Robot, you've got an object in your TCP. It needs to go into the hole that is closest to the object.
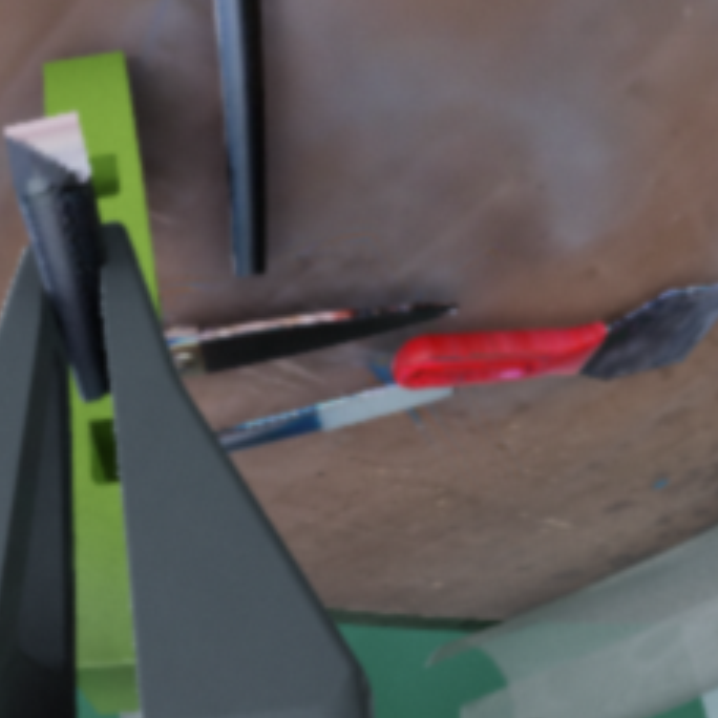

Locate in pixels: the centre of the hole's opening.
(118, 449)
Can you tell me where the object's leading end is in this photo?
(102, 369)
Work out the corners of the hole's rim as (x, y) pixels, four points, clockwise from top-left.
(88, 420), (143, 414), (149, 479), (91, 485)
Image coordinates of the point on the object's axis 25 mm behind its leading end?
(82, 289)
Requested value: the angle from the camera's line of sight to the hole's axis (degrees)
26
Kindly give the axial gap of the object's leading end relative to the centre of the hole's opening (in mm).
31.8
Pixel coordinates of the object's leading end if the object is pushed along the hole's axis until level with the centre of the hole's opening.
(121, 449)
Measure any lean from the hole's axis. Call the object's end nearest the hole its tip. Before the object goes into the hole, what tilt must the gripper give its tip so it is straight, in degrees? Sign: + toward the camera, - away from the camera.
+2°
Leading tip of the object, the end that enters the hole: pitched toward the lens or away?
Away
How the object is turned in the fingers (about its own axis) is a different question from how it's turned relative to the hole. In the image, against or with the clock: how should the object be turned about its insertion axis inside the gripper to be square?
with the clock
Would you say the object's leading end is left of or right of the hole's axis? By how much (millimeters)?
0.6 mm right
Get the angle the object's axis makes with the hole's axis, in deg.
2
